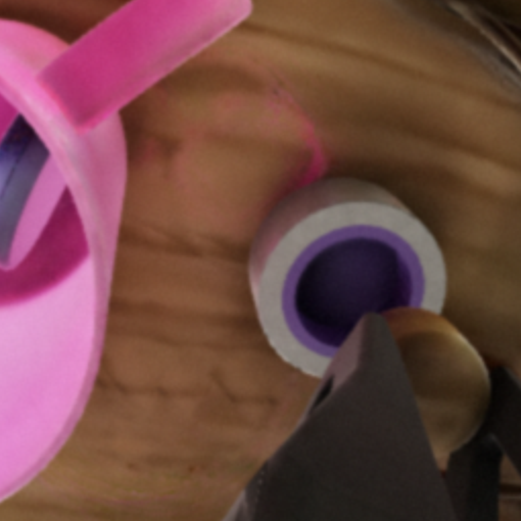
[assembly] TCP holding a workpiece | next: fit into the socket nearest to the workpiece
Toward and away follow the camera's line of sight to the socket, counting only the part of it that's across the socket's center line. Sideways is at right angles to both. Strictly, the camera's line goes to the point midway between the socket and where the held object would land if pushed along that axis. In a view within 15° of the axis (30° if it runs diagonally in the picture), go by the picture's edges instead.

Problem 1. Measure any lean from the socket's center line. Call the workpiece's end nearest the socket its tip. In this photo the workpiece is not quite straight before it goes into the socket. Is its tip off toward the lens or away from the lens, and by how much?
Away from the lens, 12°
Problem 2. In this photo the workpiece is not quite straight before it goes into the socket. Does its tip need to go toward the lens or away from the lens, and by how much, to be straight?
Toward the lens, 12°
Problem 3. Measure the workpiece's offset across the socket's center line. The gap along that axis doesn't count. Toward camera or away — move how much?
3 mm away from the camera.
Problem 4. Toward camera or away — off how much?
3 mm toward the camera.
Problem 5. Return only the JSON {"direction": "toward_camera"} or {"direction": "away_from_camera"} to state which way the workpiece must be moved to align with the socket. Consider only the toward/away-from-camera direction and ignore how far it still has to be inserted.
{"direction": "away_from_camera"}
